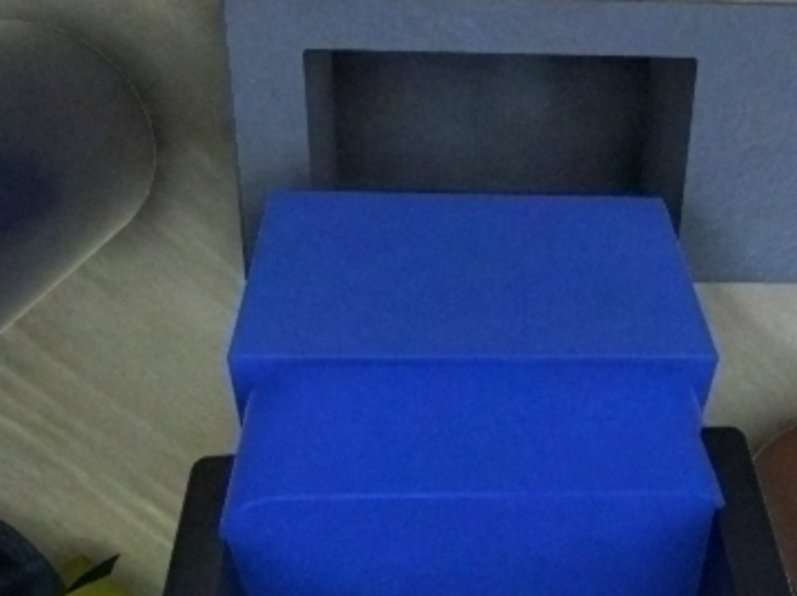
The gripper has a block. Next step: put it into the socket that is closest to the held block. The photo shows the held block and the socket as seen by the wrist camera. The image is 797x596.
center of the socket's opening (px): (501, 151)
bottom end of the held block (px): (467, 271)
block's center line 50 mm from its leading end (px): (478, 511)
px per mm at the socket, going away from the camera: 5.9
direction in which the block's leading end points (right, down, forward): [-0.06, -0.65, 0.76]
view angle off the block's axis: 37.6°
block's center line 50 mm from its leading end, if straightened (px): (474, 416)
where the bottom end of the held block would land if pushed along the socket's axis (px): (466, 260)

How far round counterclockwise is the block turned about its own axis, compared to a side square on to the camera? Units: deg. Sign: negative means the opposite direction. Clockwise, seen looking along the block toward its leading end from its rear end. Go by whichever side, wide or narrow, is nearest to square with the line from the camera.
-3.8

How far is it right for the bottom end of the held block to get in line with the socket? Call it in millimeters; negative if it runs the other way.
8.1

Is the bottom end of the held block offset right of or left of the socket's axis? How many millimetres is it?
left, 8.1 mm

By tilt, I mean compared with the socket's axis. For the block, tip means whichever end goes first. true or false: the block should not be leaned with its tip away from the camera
false

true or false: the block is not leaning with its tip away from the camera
true

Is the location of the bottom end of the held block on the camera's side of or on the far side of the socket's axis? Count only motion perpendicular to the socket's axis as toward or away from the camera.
far side

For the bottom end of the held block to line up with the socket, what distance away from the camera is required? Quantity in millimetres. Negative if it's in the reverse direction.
-18.4

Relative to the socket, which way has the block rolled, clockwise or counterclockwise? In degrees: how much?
clockwise, 0.7°
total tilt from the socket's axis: 17.6°
